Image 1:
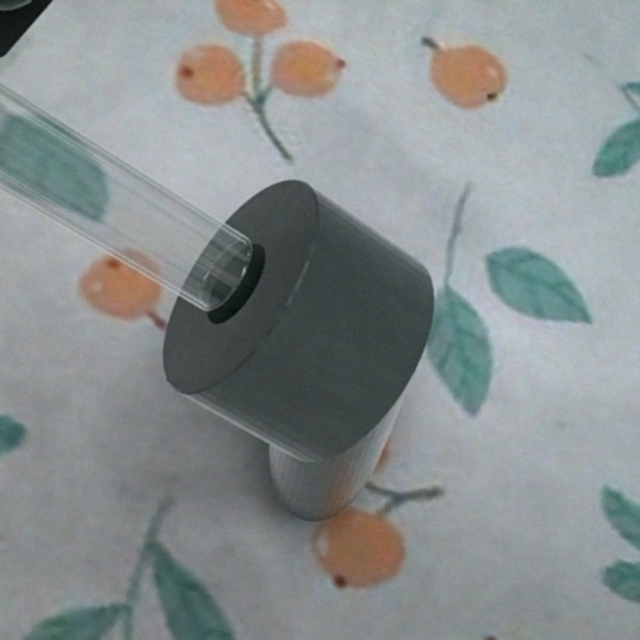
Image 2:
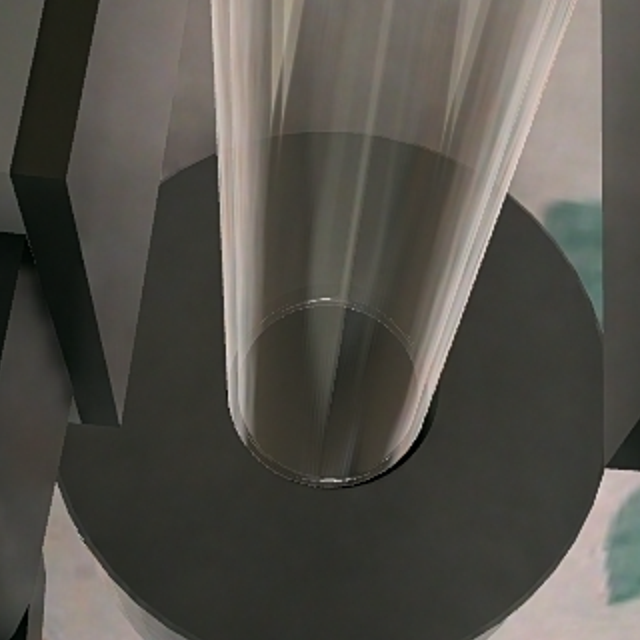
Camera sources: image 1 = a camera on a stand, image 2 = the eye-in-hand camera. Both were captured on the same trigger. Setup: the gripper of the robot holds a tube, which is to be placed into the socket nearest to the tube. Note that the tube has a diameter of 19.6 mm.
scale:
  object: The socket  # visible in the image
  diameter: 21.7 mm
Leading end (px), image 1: [225, 274]
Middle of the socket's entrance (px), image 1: [235, 283]
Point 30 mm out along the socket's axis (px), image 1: [132, 218]
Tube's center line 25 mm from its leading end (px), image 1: [137, 220]
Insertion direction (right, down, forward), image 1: [0.75, 0.47, 0.47]
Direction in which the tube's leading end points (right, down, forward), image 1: [0.76, 0.47, 0.46]
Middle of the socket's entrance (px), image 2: [333, 383]
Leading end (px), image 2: [328, 390]
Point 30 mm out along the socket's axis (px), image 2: [351, 280]
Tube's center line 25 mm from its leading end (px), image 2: [342, 301]
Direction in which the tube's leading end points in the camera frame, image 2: [-0.09, 0.37, 0.92]
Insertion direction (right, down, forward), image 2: [-0.09, 0.35, 0.93]
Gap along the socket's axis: 4 mm
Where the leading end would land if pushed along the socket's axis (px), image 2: [326, 402]
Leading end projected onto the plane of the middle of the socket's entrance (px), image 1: [240, 283]

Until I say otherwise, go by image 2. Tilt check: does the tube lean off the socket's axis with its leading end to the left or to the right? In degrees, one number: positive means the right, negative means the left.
0

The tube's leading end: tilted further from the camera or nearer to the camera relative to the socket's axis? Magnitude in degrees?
1° nearer

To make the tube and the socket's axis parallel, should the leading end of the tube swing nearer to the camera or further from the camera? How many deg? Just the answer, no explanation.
1° further

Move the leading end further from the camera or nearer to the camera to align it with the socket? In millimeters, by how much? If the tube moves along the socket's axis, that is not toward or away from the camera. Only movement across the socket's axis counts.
2 mm further

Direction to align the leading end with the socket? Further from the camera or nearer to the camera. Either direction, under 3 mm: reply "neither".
neither

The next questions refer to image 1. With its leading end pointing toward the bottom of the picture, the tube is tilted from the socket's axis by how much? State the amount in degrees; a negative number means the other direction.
-1

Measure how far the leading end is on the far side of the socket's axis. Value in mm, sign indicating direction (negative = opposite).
-2

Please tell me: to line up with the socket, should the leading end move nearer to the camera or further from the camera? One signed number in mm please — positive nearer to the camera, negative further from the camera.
-2

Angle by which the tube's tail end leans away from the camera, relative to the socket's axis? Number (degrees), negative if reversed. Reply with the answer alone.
1
